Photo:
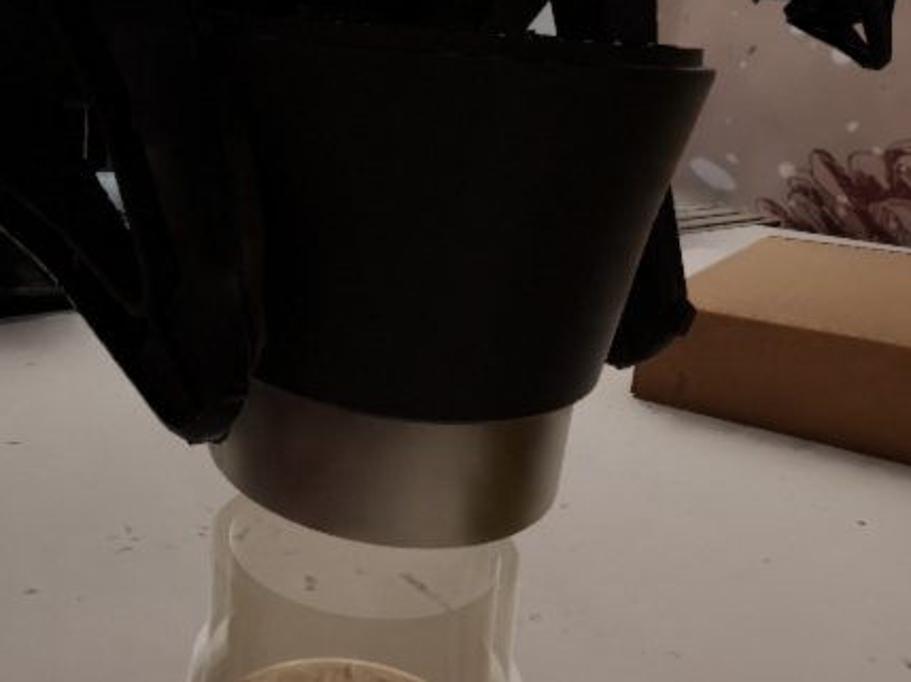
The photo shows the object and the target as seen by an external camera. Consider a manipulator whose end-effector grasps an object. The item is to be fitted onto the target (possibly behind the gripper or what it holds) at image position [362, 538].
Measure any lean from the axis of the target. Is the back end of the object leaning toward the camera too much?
Yes

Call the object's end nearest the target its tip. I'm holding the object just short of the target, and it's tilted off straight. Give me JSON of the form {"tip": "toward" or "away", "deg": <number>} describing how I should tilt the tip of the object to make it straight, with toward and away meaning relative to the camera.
{"tip": "toward", "deg": 4}

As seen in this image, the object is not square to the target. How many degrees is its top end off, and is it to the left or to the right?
3 degrees, to the right

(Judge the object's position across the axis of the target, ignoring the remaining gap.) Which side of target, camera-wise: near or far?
Far.

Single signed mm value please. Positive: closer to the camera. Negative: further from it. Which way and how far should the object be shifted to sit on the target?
6.7

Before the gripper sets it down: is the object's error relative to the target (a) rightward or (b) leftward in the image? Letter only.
a
